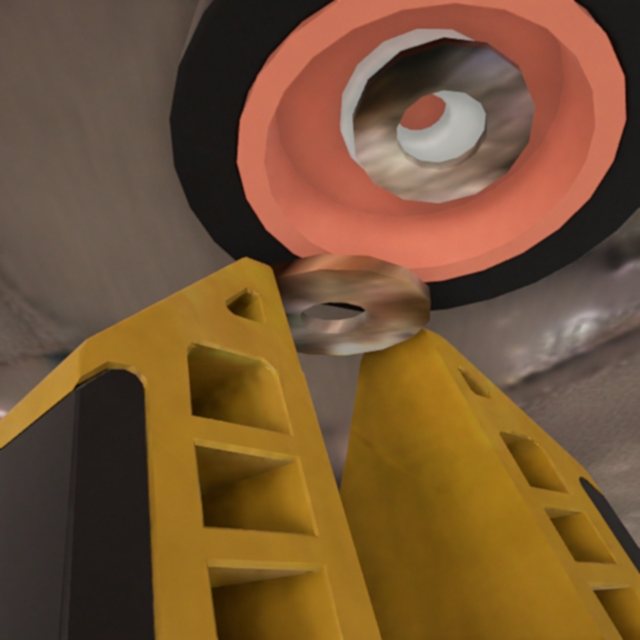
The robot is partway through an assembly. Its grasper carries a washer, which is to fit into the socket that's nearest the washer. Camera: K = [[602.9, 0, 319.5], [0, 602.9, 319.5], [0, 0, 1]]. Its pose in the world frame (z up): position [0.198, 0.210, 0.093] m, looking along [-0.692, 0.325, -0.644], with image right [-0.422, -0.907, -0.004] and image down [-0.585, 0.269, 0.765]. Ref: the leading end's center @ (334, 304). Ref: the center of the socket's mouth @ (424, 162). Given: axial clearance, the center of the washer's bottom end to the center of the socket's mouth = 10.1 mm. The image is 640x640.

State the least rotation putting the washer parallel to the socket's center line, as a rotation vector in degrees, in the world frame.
[5, 14, 0]

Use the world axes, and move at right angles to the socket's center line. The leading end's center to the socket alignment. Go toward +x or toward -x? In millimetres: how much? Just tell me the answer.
12.1 mm +x

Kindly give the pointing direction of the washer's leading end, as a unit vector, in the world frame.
[0.24, -0.08, -0.97]

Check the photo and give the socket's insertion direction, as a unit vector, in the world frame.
[0.00, 0.00, -1.00]

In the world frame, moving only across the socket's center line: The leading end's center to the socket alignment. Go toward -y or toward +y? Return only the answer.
-y

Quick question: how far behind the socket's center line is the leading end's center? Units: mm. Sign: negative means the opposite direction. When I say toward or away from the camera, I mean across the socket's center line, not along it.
17.3

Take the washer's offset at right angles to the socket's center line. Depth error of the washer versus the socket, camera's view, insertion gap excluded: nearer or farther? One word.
farther

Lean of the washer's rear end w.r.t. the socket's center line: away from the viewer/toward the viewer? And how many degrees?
14° away

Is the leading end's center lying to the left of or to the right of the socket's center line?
left

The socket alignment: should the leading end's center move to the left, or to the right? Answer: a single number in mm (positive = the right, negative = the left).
15.1
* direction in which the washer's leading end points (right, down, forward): [-0.02, -0.90, 0.43]
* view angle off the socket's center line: 36°
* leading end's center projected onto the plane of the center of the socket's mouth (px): (333, 259)
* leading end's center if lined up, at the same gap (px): (432, 208)
